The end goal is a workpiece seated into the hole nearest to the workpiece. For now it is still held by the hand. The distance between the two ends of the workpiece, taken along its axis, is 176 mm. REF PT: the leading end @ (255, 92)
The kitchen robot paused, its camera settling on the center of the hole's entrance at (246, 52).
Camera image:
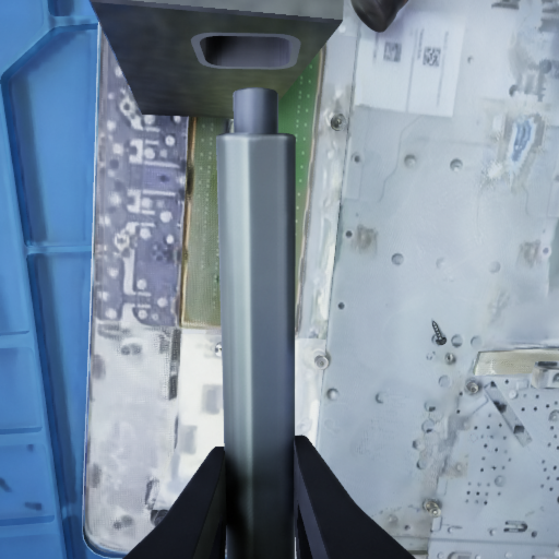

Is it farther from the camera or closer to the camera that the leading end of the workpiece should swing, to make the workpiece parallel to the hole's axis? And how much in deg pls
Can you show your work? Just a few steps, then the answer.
If it were straight, the workpiece would be seen about 76° from end-on
It's seen about 77° from end-on
Its tail end leans 77 - 76 = 1° farther from the camera, so its leading end points closer to the camera
Answer: 1° farther
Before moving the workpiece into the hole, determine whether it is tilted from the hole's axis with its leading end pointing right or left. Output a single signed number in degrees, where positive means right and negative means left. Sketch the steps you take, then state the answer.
Leading end at (255, 92)
50 mm back along its center line: (258, 318)
If it were straight, that would be at (256, 319)
The difference has a component of 1.5 px right
At about 4.31 px/mm, that's 1.5 / 4.31 = 0.3 mm
Its tail end leans asin(0.3 / 50) = 0° that way
Answer: 0
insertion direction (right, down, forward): [0.00, -0.99, -0.14]
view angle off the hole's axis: 71°
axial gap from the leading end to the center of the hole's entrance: 8.2 mm
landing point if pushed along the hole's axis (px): (255, 52)
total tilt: 1°
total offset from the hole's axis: 1.9 mm
